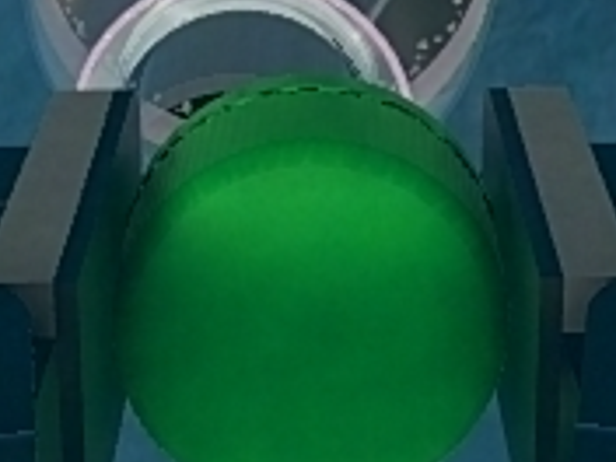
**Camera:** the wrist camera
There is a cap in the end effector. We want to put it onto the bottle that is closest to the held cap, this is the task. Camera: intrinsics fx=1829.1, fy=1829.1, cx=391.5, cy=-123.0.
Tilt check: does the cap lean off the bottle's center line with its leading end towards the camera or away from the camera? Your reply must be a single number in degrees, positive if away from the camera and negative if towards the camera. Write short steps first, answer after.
Leading end at (310, 250)
10 mm back along its center line: (311, 300)
If it were straight, that would be at (310, 307)
The difference has a component of 7.0 px towards the camera
At about 11.78 px/mm, that's 7.0 / 11.78 = 0.6 mm
Its rear end leans asin(0.6 / 10) = 3° that way, so its leading end points away from the camera
Answer: 3
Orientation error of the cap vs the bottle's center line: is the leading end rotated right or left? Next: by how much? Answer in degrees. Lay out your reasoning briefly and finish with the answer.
Leading end at (310, 250)
10 mm back along its center line: (311, 300)
If it were straight, that would be at (310, 307)
The difference has a component of 0.5 px right
At about 12.91 px/mm, that's 0.5 / 12.91 = 0.0 mm
Its rear end leans asin(0.0 / 10) = 0° that way
Answer: 0°
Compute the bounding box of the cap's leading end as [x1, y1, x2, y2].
[125, 73, 494, 420]
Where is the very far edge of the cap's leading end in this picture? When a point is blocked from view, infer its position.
(300, 421)
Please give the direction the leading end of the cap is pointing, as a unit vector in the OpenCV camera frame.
[-0.05, -0.19, 0.98]
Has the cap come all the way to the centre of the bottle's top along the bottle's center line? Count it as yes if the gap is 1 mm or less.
No
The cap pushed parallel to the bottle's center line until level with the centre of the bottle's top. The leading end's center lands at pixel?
(311, 207)
